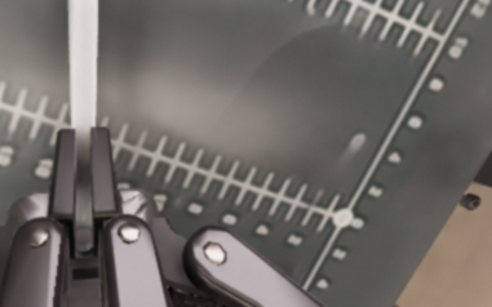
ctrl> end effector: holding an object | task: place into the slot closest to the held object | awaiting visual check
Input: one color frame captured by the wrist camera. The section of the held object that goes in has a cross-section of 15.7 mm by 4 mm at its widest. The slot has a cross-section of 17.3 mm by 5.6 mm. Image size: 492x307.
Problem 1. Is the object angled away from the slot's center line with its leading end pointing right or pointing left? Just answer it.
Left
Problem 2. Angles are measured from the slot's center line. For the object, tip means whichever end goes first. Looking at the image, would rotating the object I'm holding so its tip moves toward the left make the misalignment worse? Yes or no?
Yes
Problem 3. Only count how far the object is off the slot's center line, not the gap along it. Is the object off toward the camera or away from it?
away
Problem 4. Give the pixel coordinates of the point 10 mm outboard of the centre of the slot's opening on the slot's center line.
x=92, y=249
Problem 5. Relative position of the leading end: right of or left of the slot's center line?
Left
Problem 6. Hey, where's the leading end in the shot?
x=83, y=254
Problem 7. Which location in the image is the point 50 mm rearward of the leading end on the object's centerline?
x=83, y=138
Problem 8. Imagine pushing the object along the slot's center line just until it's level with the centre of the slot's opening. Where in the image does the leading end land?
x=83, y=258
